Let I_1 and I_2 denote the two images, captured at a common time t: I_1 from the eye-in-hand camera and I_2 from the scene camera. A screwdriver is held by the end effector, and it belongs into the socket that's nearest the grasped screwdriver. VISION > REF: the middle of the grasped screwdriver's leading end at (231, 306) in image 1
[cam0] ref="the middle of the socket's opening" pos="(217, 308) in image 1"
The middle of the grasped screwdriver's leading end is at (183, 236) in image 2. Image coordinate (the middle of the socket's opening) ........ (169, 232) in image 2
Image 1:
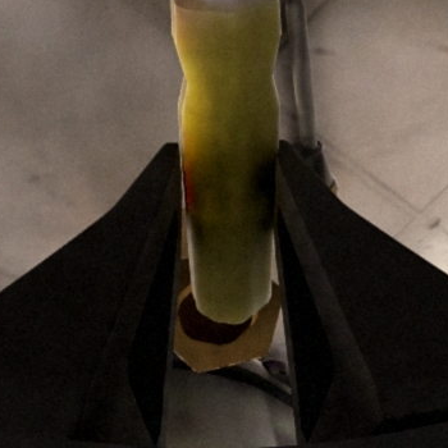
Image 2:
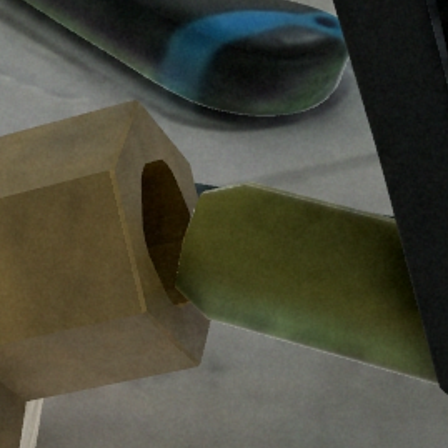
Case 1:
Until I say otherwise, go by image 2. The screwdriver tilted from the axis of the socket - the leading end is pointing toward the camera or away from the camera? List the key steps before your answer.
If it were straight, the screwdriver would be seen about 72° from end-on
It's seen about 85° from end-on
Its rear end leans 85 - 72 = 13° away from the camera, so its leading end points toward the camera
Final answer: toward

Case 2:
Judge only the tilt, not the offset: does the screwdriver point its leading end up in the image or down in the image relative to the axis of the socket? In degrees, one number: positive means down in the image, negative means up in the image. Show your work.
Leading end at (183, 236)
20 mm back along its center line: (328, 277)
If it were straight, that would be at (325, 203)
The difference has a component of 73.2 px down in the image
At about 7.61 px/mm, that's 73.2 / 7.61 = 9.6 mm
Its rear end leans asin(9.6 / 20) = 29° that way, so its leading end points up in the image
Final answer: -29

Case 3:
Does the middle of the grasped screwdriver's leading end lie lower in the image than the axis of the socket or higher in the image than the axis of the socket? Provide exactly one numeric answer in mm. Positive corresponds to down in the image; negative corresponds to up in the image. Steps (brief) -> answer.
Leading end at (183, 236), socket at (169, 232)
Gap along the axis ≈ 2.9 mm
Pushed straight in, it lands at (163, 241)
Its miss has a component of 7.8 px down in the image
Scale that way ≈ 7.34 px/mm
Offset = 7.8 / 7.34 = 1.1 mm
Final answer: 1.1

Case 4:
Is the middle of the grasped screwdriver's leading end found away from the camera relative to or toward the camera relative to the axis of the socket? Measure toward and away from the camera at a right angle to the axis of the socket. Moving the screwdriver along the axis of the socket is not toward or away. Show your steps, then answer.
Leading end at (183, 236), socket at (169, 232)
Gap along the axis ≈ 2.9 mm
Pushed straight in, it lands at (163, 241)
Its miss has a component of 8.3 px toward the camera
Scale that way ≈ 2.38 px/mm
Offset = 8.3 / 2.38 = 3.5 mm
Final answer: toward
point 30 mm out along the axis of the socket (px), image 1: (222, 292)
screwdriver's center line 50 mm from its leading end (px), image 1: (230, 158)
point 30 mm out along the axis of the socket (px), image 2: (381, 181)
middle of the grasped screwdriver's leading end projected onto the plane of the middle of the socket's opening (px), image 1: (231, 308)
